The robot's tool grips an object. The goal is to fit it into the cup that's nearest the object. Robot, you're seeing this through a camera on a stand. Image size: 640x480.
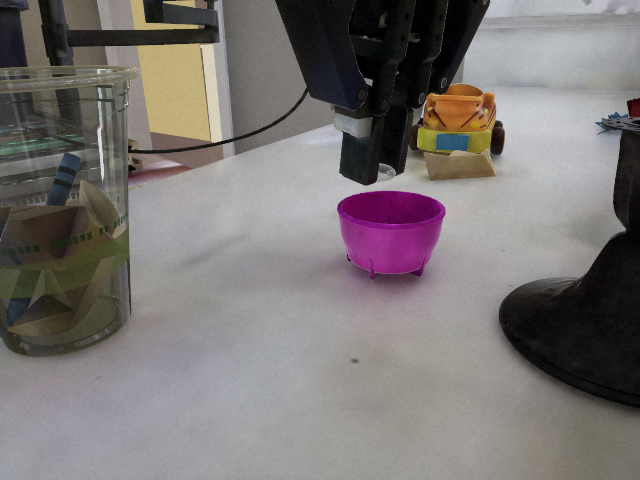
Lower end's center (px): (376, 177)
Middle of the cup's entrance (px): (390, 206)
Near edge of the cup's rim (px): (390, 223)
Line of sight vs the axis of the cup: 71 degrees
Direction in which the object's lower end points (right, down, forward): [0.01, 0.92, 0.39]
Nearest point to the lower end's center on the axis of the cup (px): (391, 181)
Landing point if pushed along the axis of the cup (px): (375, 201)

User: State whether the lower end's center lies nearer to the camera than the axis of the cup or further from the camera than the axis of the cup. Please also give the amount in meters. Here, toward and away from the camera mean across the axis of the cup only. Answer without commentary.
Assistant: Further, 0.0072 m

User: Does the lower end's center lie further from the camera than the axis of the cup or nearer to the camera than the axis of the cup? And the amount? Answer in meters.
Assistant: Further, 0.0072 m

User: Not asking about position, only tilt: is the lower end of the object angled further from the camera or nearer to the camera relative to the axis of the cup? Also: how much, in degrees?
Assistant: 0 degrees
